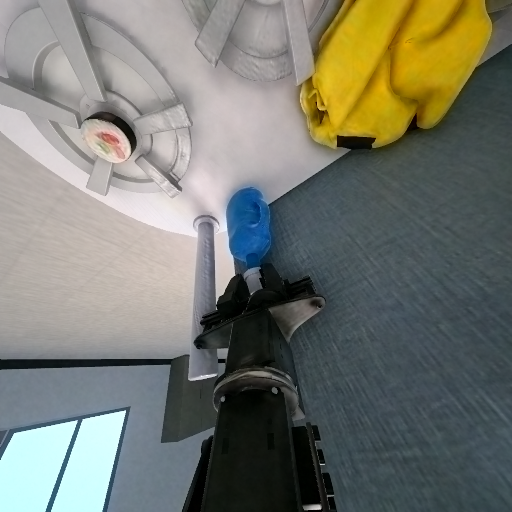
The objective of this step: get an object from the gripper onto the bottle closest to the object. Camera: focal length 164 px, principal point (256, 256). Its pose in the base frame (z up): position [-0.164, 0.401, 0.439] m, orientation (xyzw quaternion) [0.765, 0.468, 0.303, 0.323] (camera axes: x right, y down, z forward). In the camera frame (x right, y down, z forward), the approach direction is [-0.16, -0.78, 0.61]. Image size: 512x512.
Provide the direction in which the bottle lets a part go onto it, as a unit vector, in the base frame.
[0.00, 0.00, -1.00]
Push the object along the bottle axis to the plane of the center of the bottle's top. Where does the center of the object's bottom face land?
(254, 267)
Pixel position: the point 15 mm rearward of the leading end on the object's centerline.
(258, 285)
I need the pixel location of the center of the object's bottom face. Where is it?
(255, 273)
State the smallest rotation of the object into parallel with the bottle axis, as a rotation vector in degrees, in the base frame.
[2, -4, 0]
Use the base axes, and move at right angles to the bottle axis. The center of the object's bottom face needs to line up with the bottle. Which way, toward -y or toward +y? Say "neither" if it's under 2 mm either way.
neither
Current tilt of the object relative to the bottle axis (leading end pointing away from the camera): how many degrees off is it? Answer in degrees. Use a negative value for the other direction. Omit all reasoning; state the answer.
-3
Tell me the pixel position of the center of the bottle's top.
(253, 265)
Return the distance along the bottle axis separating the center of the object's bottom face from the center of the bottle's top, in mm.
8.0 mm
